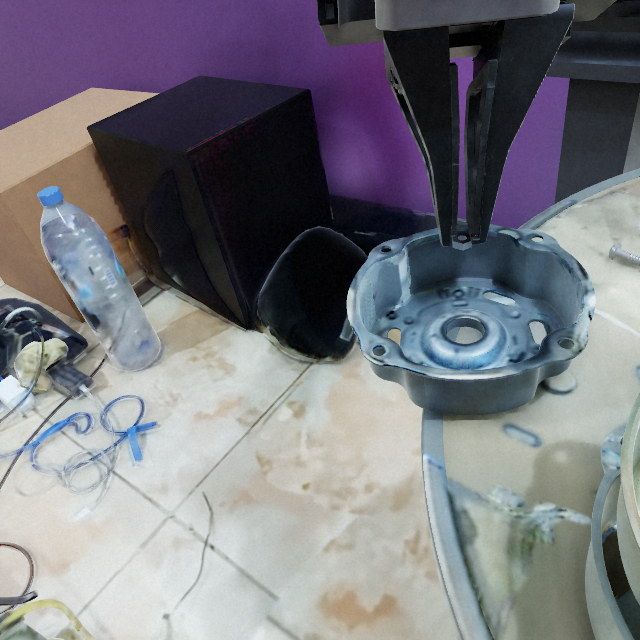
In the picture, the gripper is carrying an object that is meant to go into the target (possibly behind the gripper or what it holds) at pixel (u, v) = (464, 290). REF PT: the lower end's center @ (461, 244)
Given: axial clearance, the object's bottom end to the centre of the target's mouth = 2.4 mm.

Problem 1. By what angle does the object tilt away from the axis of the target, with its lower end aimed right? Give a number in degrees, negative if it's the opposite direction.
-4
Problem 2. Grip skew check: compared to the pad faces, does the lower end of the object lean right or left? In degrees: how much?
Can't tell exactly from this view: probably between 7° left and 23° right. A closer look or another angle would help.
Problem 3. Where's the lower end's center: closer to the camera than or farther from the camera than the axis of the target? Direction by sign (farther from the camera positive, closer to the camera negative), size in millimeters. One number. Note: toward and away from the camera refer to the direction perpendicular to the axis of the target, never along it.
26.5
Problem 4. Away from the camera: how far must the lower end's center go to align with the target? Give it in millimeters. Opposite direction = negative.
-26.5
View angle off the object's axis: 56°
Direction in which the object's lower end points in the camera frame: [0.11, 0.75, 0.65]
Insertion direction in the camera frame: [0.17, 0.74, 0.65]
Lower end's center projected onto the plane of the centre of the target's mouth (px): (461, 249)
